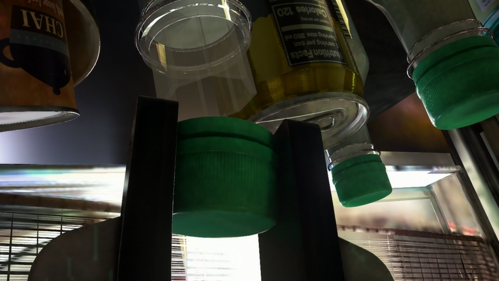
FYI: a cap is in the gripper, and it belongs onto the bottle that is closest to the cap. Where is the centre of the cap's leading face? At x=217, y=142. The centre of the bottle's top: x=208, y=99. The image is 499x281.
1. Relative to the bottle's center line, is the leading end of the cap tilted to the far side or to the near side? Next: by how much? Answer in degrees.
far side, 1.6°
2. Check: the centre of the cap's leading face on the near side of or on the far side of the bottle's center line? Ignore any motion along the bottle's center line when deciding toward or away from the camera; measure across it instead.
far side
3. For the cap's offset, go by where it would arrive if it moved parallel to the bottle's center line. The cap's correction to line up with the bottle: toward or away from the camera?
Toward
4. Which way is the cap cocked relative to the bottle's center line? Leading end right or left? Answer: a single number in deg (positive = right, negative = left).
12.4
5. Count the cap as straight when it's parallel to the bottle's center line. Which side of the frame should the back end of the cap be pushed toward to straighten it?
Right
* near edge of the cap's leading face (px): x=212, y=115
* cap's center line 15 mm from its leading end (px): x=216, y=210
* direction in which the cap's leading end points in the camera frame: [-0.01, -0.91, 0.42]
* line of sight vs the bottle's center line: 60.9°
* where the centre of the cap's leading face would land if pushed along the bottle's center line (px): x=211, y=111
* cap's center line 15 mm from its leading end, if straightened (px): x=232, y=209
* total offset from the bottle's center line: 5.5 mm
